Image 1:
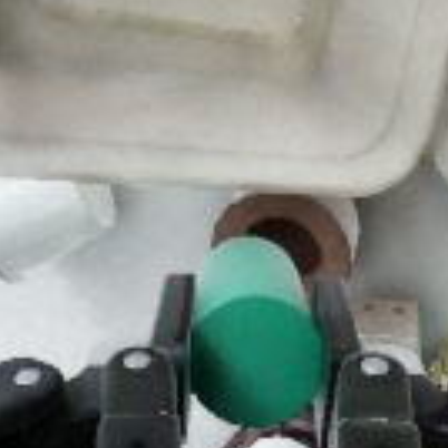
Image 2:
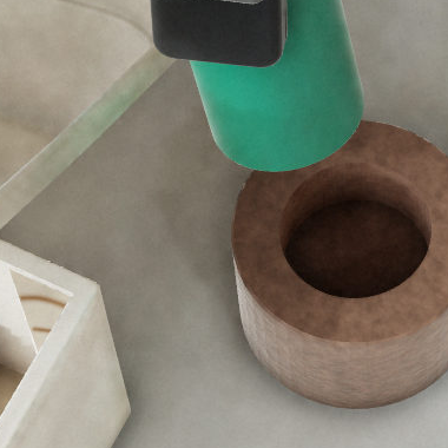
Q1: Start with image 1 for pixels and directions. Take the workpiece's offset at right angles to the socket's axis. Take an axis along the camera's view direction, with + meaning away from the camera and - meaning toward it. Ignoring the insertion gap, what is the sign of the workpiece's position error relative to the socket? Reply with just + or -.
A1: -

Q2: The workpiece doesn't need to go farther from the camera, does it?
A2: Yes, it does.

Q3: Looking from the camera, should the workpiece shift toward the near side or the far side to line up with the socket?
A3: Far side

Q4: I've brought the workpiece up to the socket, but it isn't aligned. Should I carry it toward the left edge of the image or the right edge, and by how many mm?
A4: The right edge, 5.0 mm

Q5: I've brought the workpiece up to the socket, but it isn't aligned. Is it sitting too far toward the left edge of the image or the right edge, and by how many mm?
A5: The left edge, 5.0 mm

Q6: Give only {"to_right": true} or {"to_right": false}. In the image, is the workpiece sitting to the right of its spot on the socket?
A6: {"to_right": false}

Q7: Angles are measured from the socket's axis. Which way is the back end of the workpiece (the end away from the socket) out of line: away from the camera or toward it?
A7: Toward it

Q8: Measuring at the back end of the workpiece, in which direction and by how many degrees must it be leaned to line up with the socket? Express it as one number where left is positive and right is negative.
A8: +8°
